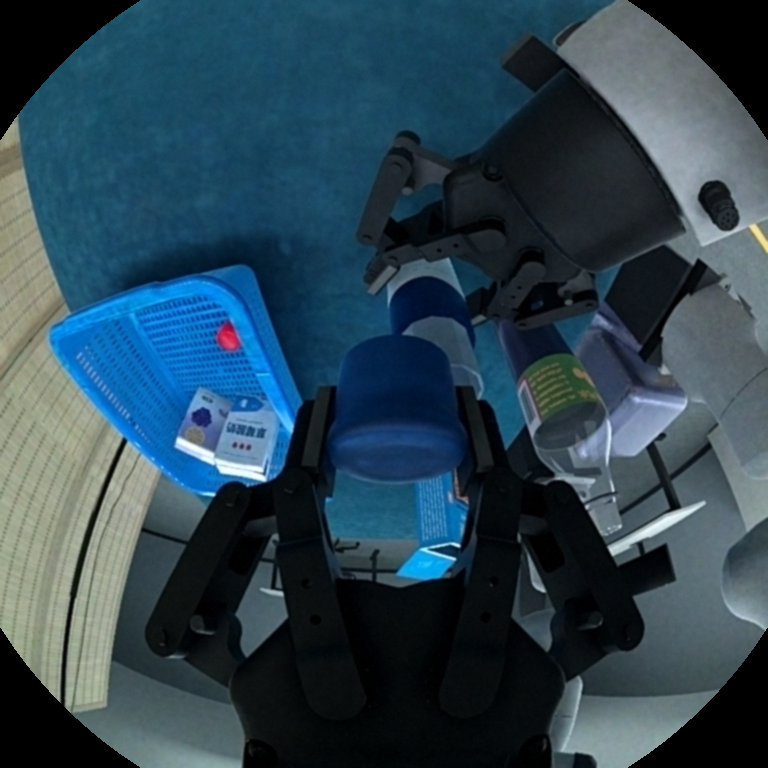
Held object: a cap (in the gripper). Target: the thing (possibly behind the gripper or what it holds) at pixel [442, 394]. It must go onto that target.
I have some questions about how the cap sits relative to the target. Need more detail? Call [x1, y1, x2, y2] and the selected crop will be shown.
[260, 220, 580, 540]
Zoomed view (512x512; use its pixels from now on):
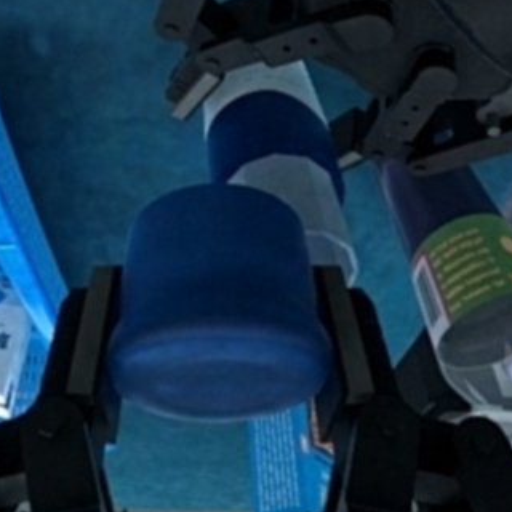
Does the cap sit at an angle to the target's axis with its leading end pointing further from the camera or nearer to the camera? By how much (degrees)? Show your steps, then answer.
If it were straight, the cap would be seen about 45° from end-on
It's seen about 51° from end-on
Its back end leans 51 - 45 = 6° further from the camera, so its leading end points nearer to the camera
Final answer: Nearer, 6°
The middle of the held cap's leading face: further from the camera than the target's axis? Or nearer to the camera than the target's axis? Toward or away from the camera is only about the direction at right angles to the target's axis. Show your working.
Leading end at (216, 247), target at (292, 278)
Gap along the axis ≈ 5.8 mm
Pushed straight on, it lands at (216, 232)
Its miss has a component of 54.3 px nearer to the camera
Scale that way ≈ 2.51 px/mm
Offset = 54.3 / 2.51 = 21.6 mm
Final answer: Nearer
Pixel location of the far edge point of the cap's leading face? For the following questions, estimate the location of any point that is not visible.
(227, 296)
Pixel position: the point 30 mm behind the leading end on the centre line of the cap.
(219, 354)
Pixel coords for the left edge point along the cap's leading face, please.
(130, 256)
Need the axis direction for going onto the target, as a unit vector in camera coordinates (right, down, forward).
[0.00, -0.73, 0.68]
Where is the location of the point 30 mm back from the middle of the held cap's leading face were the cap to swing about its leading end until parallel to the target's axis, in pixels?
(220, 347)
